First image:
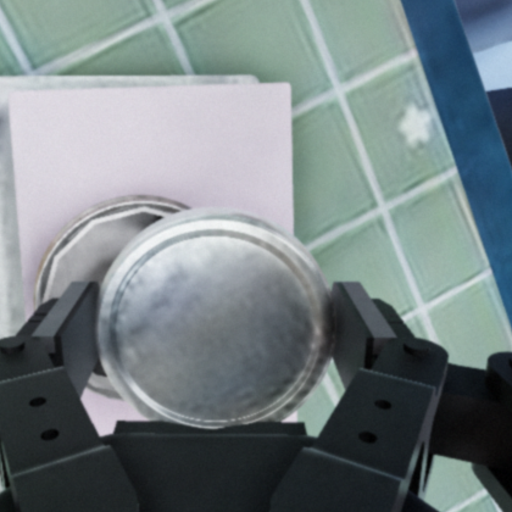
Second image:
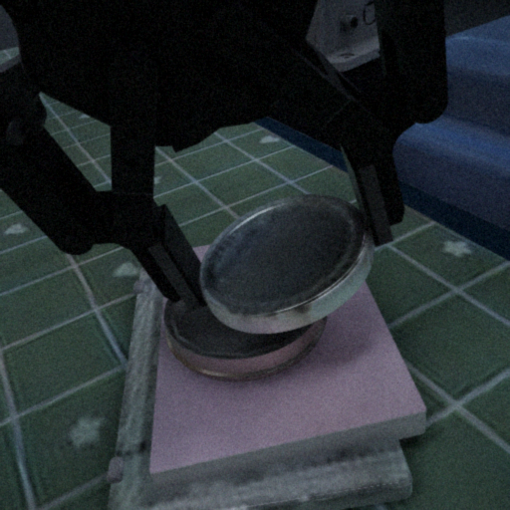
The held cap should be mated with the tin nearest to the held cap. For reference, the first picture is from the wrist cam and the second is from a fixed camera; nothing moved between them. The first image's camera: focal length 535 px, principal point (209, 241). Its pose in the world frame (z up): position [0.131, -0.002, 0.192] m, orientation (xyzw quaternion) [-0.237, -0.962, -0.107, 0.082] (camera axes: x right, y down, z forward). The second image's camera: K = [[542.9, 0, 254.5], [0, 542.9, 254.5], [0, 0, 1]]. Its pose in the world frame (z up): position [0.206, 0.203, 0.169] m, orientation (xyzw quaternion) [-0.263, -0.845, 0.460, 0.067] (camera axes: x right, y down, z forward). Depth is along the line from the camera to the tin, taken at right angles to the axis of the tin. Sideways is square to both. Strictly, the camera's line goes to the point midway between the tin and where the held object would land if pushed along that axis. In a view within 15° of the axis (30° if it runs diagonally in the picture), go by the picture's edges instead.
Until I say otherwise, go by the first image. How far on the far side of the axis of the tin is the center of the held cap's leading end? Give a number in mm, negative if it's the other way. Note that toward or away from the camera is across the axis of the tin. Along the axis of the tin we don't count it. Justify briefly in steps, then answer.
The first image: leading end at (215, 320), tin at (143, 304)
The second image: leading end at (287, 265), tin at (242, 301)
Let g be the gap along the axis, d the offset away from the first image's camera, and s the offset to the right in the first image
s ≈ 16.7 mm
In the first image it looks 11.0 mm out along the axis: 0.29 g + 0.94 d - 0.16 s = 11.0
In the second image it looks 10.1 mm out along the axis: 0.78 g - 0.59 d + 0.23 s = 10.1
Solving: g = 15.4 mm, d = 9.8 mm
Final answer: 9.8

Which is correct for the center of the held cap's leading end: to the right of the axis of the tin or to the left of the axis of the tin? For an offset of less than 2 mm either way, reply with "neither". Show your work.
Leading end at (215, 320), tin at (143, 304)
Gap along the axis ≈ 15.3 mm
Pushed straight on, it lands at (204, 305)
Its miss has a component of 53.9 px right
Scale that way ≈ 3.22 px/mm
Offset = 53.9 / 3.22 = 16.7 mm
Final answer: Right
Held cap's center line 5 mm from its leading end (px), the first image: (214, 327)
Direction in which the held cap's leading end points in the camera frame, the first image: [0.02, -0.23, 0.97]
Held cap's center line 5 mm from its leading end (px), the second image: (282, 256)
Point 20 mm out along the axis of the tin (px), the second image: (235, 260)
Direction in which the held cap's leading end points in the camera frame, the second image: [0.35, 0.72, 0.59]
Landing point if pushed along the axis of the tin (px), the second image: (290, 296)

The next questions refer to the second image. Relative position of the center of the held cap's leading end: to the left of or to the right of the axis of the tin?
Right
